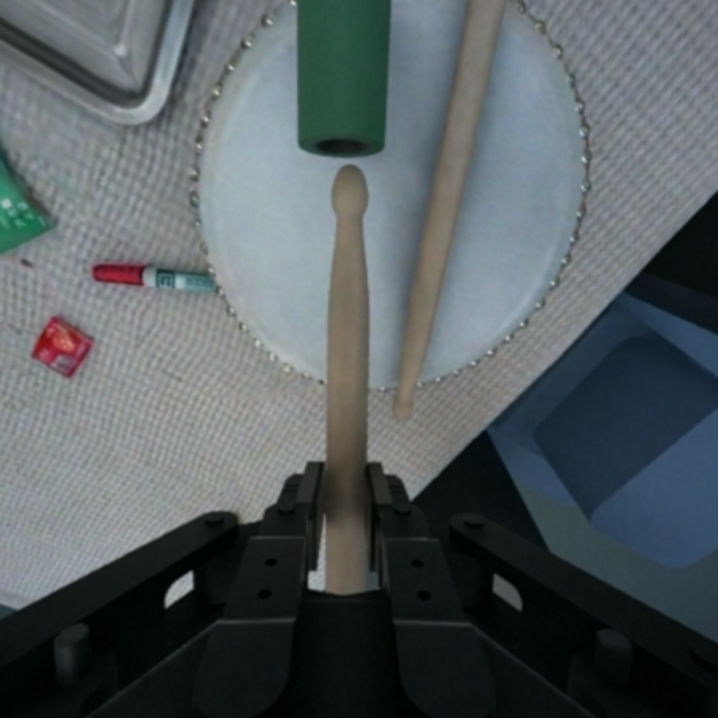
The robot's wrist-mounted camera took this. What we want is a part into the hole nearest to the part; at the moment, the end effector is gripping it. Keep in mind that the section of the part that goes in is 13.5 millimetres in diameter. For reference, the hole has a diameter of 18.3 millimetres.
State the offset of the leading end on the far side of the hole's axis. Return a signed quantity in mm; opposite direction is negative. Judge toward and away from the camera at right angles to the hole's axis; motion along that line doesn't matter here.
0.1

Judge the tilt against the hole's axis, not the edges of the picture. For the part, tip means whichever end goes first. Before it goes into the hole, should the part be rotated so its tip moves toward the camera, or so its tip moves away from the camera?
It should be rotated so its tip moves toward the camera.

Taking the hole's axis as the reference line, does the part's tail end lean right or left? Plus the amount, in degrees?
Right, 1°

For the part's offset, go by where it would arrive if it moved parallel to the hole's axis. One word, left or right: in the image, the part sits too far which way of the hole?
right

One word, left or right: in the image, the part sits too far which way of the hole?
right

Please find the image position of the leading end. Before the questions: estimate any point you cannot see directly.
(350, 166)

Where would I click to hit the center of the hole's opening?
(341, 147)

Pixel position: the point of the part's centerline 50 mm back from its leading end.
(348, 307)

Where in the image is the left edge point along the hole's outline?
(315, 146)

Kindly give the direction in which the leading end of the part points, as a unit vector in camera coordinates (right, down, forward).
[0.01, -1.00, -0.06]

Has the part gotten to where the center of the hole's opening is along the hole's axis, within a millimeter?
No

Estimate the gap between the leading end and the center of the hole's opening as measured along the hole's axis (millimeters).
6.0 mm

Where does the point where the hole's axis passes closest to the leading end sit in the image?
(341, 165)

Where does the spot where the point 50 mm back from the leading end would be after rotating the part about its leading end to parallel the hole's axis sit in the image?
(346, 306)
